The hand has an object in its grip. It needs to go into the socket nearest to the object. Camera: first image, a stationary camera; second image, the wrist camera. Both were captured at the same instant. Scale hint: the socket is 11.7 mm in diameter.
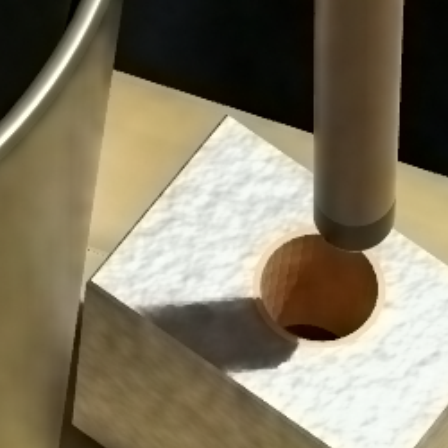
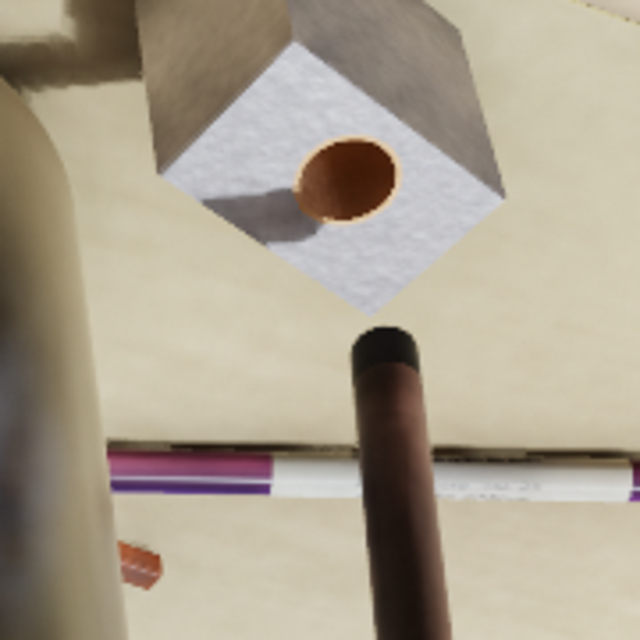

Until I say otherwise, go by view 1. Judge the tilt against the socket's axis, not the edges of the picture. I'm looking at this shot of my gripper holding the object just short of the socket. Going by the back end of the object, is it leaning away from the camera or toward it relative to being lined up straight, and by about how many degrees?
Toward the camera, 1.5°

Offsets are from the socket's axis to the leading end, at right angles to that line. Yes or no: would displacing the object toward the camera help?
No

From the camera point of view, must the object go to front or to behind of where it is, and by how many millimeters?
To behind, 3.8 mm

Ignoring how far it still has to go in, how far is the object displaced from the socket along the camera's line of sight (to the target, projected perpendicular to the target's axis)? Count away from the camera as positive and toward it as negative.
-3.8 mm

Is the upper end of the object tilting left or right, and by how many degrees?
Left, 3.9 degrees

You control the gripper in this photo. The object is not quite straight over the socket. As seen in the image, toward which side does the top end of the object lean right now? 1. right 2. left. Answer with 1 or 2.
2

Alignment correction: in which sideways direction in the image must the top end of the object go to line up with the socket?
Right

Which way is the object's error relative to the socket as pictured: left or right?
Right
